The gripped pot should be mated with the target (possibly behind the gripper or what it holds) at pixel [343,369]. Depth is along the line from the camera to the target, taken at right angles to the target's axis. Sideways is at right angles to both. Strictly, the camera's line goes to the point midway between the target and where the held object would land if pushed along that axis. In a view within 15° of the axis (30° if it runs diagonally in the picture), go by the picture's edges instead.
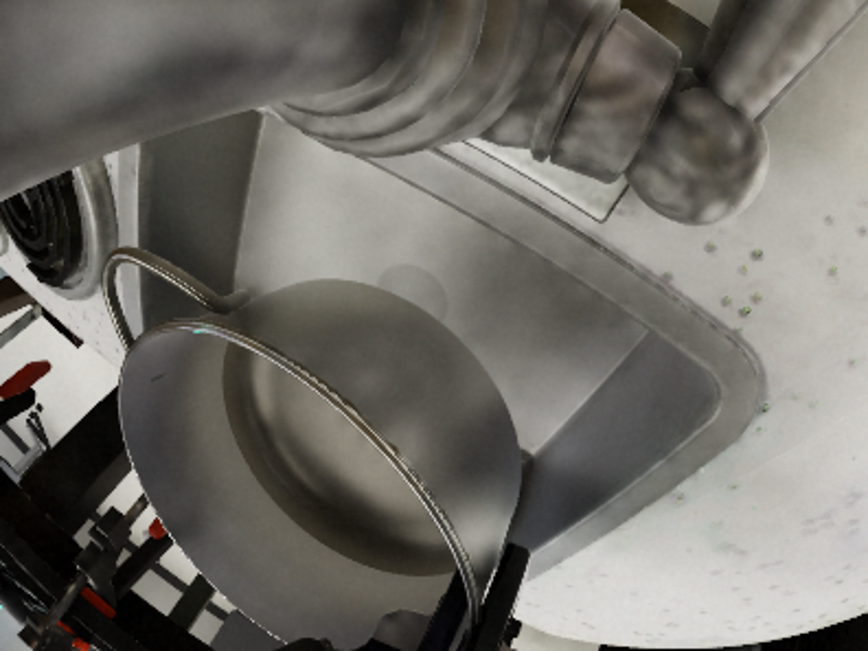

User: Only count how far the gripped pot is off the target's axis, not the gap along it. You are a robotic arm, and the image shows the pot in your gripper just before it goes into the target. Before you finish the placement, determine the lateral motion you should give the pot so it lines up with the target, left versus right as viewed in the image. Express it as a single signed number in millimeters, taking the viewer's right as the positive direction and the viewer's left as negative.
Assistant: -21 mm
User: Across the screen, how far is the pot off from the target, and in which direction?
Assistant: 21 mm to the right
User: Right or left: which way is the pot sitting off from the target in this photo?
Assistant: right
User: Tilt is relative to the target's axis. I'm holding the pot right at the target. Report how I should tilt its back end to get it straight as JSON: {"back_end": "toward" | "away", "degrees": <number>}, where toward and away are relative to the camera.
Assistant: {"back_end": "away", "degrees": 7}
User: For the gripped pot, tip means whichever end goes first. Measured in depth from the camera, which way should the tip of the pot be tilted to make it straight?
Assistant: Toward the camera
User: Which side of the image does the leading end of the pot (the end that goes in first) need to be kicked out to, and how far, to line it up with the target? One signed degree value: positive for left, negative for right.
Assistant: 9°
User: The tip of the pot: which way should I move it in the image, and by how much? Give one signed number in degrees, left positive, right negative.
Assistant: 9°
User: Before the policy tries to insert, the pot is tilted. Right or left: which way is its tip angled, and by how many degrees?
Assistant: Right, 9 degrees
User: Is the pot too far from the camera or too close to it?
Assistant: Too far from the camera, by 2 mm.
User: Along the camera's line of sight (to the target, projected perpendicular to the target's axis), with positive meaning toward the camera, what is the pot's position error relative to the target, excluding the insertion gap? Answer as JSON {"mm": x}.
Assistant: {"mm": -2}
